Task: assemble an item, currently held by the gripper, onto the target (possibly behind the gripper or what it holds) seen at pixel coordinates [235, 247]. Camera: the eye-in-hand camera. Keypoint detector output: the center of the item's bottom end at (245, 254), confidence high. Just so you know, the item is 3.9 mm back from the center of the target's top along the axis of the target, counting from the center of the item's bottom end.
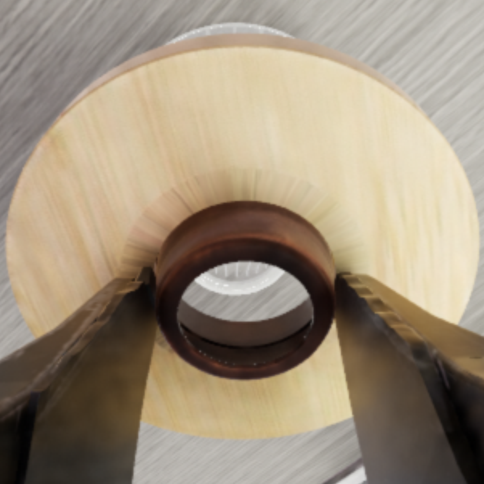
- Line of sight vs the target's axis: 30°
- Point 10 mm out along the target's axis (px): (235, 266)
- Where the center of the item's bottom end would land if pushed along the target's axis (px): (244, 247)

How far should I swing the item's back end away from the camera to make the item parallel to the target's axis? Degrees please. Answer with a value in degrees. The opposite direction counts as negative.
-2

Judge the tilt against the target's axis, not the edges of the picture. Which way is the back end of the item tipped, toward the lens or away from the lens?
Away from the lens

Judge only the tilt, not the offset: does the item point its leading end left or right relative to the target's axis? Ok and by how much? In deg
0°

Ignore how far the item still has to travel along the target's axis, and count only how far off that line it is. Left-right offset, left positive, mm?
-2.7 mm

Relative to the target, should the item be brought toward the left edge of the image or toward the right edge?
It should be brought toward the left edge.
